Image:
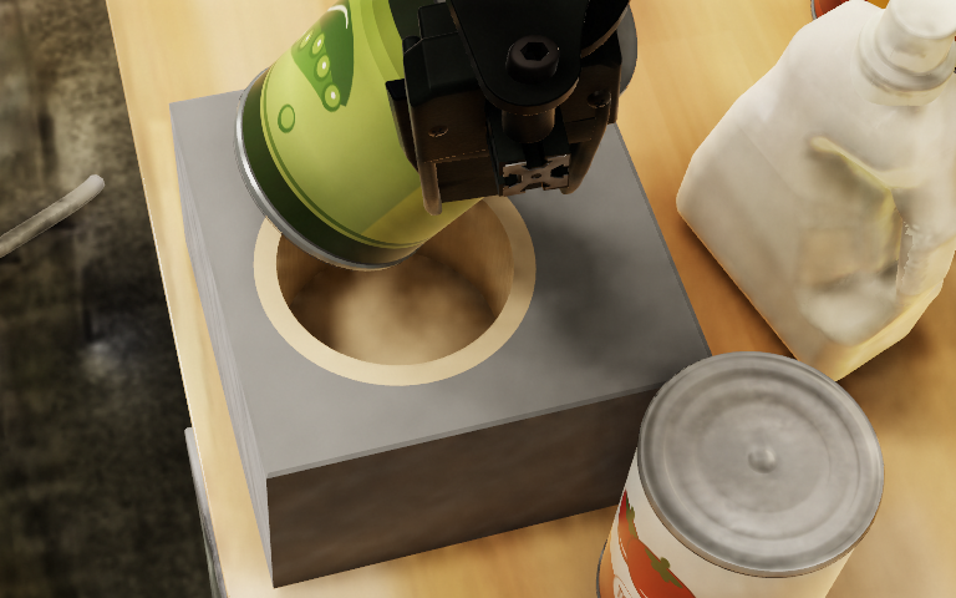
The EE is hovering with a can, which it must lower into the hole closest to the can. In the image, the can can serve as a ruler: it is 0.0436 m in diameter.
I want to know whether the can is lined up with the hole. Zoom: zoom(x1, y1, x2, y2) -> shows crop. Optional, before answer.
zoom(0, 0, 570, 570)
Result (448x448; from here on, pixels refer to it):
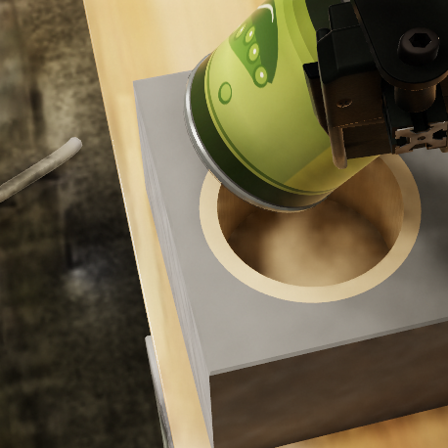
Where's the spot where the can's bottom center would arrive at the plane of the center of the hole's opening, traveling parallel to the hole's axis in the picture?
(262, 170)
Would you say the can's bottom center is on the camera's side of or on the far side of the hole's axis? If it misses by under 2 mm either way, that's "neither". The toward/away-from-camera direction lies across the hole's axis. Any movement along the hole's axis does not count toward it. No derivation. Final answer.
Far side
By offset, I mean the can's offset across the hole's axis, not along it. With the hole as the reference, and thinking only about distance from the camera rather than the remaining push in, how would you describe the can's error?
Further from the camera than the target
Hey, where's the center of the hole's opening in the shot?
(310, 205)
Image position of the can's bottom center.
(262, 131)
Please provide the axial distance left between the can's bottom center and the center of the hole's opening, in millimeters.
16.3 mm
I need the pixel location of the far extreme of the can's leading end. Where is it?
(265, 58)
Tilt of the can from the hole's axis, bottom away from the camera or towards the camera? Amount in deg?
0°
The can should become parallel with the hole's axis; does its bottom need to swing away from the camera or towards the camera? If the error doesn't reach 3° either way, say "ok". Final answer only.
ok
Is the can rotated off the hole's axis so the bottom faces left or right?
Left
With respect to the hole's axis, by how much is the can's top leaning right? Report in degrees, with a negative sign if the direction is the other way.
+33
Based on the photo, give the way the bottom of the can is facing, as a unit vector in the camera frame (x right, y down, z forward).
[-0.60, 0.42, 0.68]
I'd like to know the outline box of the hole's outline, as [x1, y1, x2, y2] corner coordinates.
[216, 130, 403, 286]
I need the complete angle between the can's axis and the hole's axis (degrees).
33°
